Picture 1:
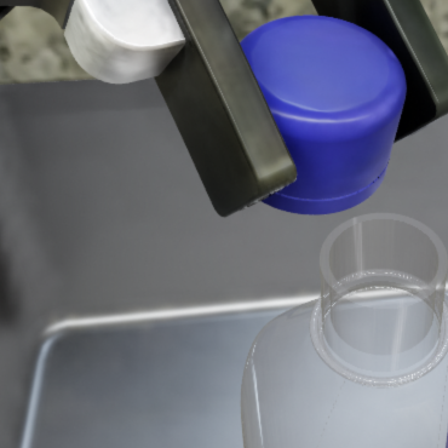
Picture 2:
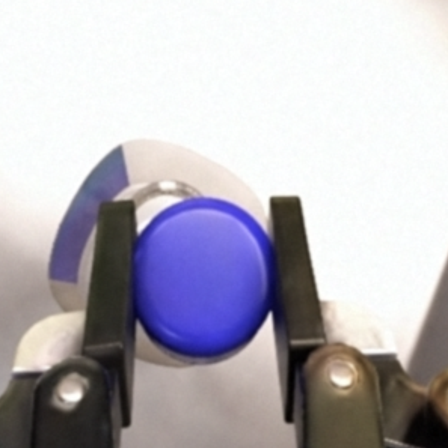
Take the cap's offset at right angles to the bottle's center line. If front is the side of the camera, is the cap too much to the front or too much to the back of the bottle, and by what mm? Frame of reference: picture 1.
Too much to the back, 6.9 mm.
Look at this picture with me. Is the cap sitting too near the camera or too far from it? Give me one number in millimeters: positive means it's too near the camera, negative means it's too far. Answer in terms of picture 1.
-6.9 mm
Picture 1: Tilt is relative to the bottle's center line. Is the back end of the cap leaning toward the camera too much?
Yes
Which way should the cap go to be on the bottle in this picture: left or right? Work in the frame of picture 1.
right
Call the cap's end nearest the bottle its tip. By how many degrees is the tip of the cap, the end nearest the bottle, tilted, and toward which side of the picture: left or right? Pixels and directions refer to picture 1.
7° to the left
